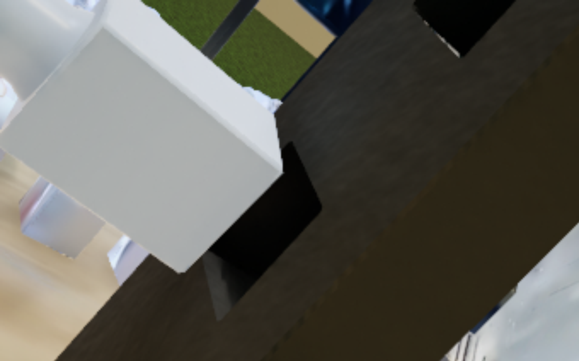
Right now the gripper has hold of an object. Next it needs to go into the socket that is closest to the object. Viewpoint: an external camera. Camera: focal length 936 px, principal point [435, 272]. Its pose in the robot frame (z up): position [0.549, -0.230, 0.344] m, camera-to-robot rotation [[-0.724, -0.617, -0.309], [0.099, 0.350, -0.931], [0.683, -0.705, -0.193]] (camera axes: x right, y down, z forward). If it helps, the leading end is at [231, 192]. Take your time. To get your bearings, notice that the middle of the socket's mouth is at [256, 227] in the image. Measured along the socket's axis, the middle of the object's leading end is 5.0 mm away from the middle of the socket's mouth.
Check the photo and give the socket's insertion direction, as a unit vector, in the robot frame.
[-0.95, -0.31, 0.00]
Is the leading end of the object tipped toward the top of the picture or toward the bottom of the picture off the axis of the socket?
down
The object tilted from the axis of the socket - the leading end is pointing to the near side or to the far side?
near side
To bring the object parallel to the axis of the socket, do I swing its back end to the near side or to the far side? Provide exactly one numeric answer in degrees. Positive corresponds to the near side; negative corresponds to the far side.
6
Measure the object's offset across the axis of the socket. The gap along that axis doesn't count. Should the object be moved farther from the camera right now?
No
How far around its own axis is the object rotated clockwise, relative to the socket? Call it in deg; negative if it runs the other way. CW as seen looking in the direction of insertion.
2
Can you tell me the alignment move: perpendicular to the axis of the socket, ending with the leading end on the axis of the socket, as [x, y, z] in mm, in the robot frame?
[-1.5, 4.6, -1.0]
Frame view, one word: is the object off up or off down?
up
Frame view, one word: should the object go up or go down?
down
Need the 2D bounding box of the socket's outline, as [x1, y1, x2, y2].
[198, 139, 323, 323]
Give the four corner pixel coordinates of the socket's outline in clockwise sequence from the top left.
[291, 139], [323, 208], [217, 323], [198, 242]
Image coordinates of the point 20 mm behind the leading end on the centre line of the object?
[130, 114]
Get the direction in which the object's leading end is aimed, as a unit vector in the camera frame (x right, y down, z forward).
[0.67, 0.56, 0.48]
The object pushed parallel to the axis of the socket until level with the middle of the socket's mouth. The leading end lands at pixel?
[255, 208]
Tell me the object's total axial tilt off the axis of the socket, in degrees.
8
